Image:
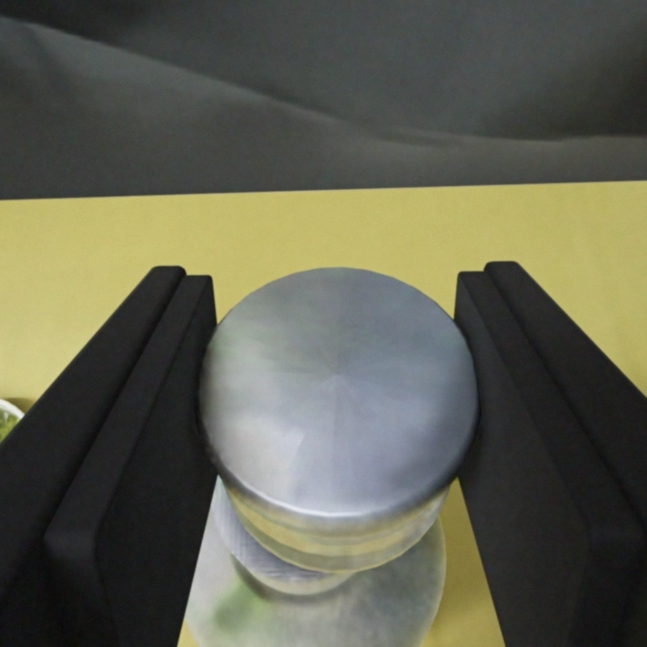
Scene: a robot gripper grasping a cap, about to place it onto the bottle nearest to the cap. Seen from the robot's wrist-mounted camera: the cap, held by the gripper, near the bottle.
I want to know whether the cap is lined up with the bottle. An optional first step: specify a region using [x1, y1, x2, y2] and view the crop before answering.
[150, 267, 530, 647]
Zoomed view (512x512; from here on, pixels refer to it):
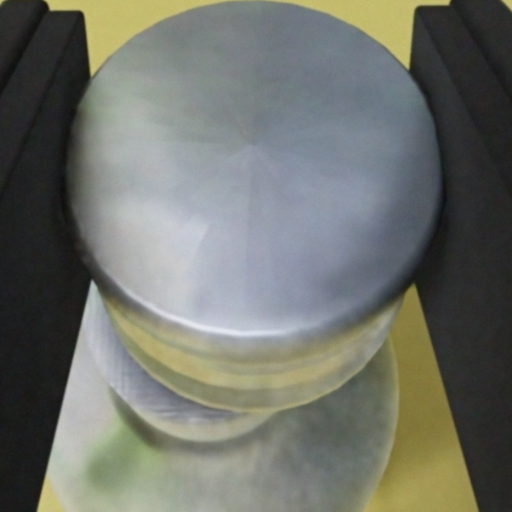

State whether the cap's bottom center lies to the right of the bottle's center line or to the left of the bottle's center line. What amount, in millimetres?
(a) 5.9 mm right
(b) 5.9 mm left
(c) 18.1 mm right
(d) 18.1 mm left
a

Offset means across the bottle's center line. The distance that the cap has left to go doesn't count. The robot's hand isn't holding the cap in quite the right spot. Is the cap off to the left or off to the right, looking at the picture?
It's off to the right.

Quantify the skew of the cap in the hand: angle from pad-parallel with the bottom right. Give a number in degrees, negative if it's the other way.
0

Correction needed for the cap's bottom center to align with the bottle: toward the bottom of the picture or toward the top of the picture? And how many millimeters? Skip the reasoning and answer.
0.4 mm up

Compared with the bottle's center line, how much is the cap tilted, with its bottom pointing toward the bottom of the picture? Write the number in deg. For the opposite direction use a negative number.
+4

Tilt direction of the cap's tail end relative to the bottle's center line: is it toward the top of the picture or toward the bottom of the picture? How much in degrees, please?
4° up

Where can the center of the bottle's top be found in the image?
(199, 297)

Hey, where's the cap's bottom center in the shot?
(251, 255)

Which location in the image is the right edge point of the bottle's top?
(317, 296)

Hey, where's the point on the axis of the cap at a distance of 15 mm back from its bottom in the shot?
(251, 188)

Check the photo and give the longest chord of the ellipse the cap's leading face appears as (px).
303

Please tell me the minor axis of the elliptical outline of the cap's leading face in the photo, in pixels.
290

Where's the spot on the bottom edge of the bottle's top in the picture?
(196, 424)

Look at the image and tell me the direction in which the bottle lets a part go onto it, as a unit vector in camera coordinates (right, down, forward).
[0.01, 0.47, 0.88]

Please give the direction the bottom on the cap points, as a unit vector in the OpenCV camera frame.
[0.01, 0.54, 0.84]

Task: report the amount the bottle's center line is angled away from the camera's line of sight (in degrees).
14

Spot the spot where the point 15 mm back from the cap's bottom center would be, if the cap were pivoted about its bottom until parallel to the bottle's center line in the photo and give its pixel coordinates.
(252, 201)

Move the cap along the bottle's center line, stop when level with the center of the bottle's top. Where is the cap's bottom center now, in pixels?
(250, 300)
